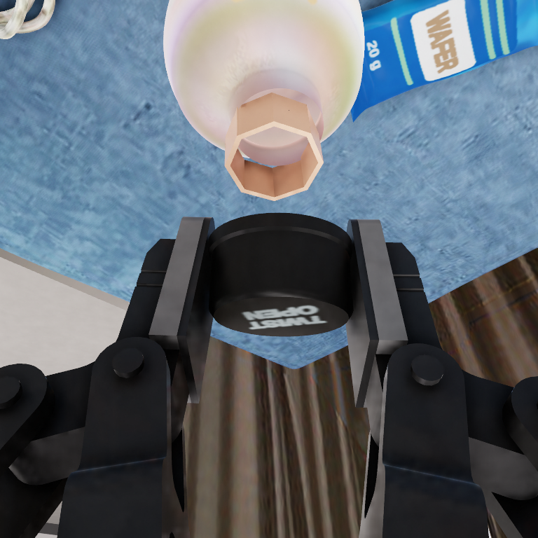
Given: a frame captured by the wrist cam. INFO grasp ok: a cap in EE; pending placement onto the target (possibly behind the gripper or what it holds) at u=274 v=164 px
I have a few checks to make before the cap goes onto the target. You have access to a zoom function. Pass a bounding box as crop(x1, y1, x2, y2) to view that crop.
crop(130, 30, 460, 360)
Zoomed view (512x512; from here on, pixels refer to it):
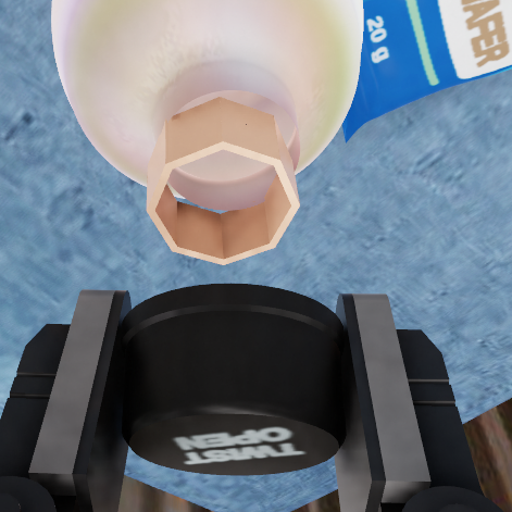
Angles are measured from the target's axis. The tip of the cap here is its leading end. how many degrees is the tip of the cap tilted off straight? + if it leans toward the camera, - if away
+16°
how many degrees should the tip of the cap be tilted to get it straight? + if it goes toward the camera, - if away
-16°
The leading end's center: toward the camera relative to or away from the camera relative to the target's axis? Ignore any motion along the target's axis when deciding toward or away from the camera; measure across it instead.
toward
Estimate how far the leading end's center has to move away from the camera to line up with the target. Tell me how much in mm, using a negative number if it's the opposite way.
3
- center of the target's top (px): [223, 208]
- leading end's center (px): [232, 337]
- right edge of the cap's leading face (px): [344, 337]
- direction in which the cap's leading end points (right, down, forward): [0.02, -0.92, 0.39]
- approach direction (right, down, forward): [-0.04, -0.77, 0.64]
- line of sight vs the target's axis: 39°
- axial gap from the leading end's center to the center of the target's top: 34 mm
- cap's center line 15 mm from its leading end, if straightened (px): [237, 420]
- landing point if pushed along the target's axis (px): [222, 195]
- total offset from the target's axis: 3 mm
